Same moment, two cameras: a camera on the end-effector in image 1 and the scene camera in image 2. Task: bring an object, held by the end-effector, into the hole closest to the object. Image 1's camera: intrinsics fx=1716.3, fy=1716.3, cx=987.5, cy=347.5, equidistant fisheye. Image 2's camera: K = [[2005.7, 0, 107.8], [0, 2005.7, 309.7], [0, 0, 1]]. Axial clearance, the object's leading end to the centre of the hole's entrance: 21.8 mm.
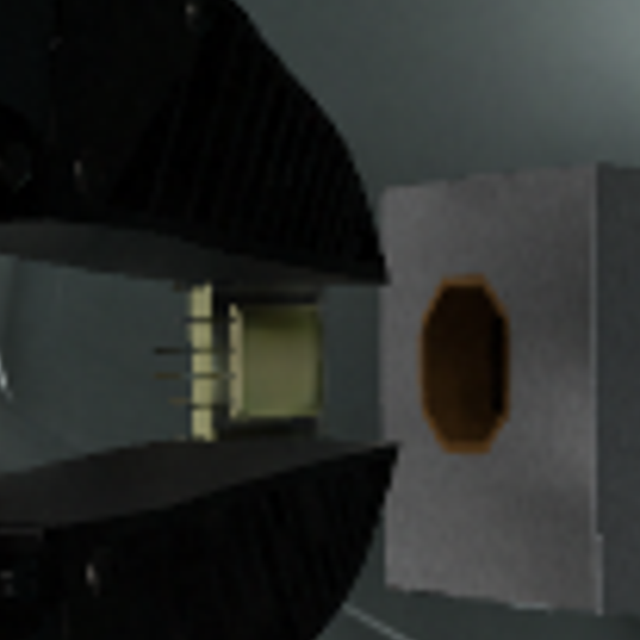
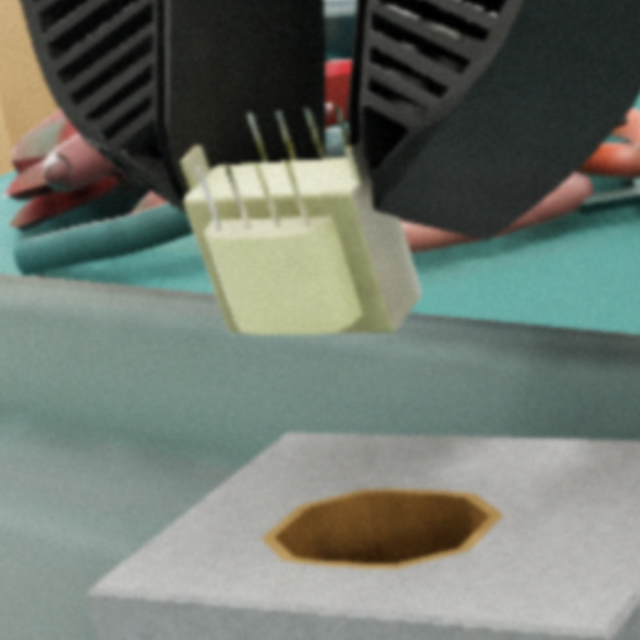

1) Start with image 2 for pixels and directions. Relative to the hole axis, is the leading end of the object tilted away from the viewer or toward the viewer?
away
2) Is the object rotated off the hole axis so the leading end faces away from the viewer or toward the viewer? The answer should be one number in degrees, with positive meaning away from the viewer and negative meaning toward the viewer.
11
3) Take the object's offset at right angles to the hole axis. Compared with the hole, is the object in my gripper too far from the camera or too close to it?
It's too close to the camera.
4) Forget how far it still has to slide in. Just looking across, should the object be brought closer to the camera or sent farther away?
farther away
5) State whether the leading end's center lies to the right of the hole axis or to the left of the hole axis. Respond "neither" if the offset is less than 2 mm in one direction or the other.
neither
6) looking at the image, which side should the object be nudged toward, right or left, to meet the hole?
right
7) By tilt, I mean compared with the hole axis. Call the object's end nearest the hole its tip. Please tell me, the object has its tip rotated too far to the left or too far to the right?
Too far to the right.
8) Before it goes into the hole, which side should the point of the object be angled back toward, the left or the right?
It should be angled back toward the left.
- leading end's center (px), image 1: (316, 361)
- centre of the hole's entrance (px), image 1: (463, 365)
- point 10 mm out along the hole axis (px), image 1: (402, 365)
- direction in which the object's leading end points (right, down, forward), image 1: [0.68, -0.01, 0.73]
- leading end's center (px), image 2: (324, 316)
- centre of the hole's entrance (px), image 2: (380, 526)
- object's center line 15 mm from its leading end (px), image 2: (278, 172)
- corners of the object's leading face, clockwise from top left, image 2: (259, 298), (425, 296), (396, 336), (227, 336)
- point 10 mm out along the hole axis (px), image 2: (361, 429)
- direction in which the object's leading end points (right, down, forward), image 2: [0.32, 0.85, 0.42]
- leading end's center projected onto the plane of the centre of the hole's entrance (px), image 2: (367, 533)
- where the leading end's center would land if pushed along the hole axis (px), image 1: (455, 360)
